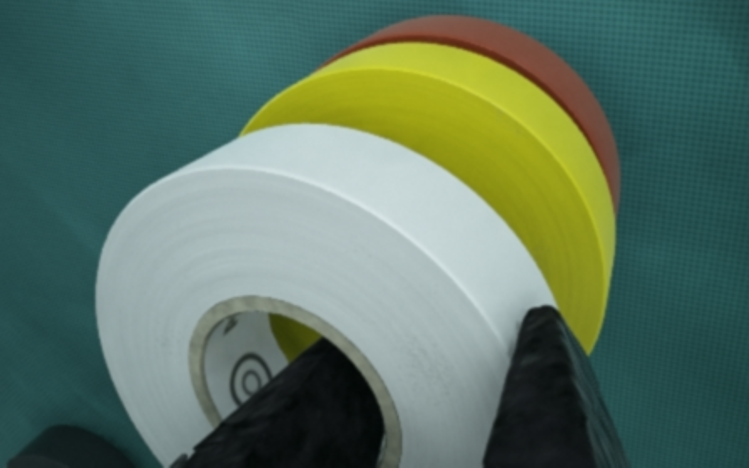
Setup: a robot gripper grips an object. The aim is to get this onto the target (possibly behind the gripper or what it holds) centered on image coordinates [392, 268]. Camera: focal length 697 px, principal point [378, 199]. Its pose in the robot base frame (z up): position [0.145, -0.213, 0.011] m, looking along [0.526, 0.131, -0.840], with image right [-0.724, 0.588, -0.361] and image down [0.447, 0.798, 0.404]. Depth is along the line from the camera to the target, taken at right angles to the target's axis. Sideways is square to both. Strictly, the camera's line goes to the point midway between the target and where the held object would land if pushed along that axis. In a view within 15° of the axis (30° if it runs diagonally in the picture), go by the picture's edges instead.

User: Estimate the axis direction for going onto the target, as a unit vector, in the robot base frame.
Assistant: [0.00, 0.00, -1.00]
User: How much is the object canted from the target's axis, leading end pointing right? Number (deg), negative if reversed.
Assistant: 4
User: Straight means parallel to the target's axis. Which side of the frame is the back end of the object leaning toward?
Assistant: Left
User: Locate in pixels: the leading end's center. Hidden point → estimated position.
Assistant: [346, 336]
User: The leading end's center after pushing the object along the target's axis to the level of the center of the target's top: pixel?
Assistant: [379, 289]
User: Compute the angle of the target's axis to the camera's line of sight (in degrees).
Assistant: 37°
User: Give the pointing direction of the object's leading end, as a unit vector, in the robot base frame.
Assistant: [-0.05, 0.05, -1.00]
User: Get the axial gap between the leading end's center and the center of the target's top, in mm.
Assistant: 16 mm
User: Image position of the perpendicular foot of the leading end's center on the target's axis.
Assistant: [360, 314]
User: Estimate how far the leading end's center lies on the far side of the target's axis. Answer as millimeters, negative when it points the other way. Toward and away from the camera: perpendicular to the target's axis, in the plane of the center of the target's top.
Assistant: 6
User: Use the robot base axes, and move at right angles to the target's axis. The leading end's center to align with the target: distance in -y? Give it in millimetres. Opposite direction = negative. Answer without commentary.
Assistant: 2
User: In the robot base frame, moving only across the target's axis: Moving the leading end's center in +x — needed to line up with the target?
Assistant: no
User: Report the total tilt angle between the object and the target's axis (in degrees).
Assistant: 4°
